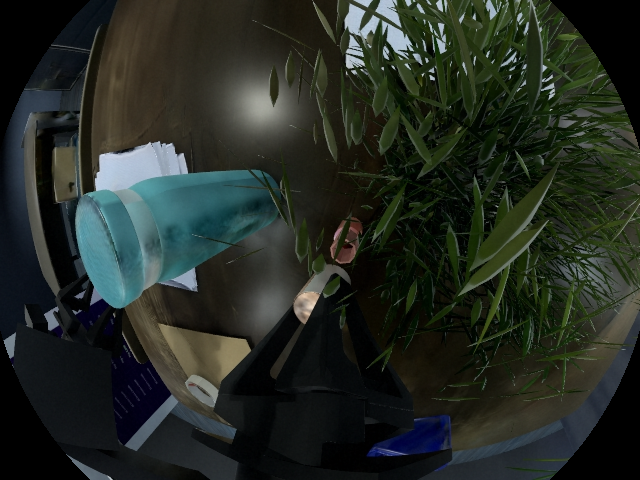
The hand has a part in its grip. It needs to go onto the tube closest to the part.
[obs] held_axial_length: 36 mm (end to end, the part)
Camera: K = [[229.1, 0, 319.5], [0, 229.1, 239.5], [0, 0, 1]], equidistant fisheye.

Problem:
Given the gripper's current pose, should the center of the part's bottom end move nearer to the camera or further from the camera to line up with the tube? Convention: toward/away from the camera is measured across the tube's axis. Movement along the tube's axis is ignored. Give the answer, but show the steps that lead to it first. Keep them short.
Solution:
Leading end at [332, 281], tube at [343, 251]
Gap along the axis ≈ 29.9 mm
Pushed straight on, it lands at [338, 264]
Its miss has a component of 13.7 px further from the camera
Scale that way ≈ 1.18 px/mm
Offset = 13.7 / 1.18 = 11.6 mm
=> nearer
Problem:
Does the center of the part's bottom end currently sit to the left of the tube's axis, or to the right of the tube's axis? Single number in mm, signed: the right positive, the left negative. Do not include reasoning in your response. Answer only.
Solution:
-0.3
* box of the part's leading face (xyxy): [314, 263, 351, 297]
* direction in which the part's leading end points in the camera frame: [0.32, -0.31, 0.89]
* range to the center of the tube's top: 17.7 cm
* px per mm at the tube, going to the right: 1.3
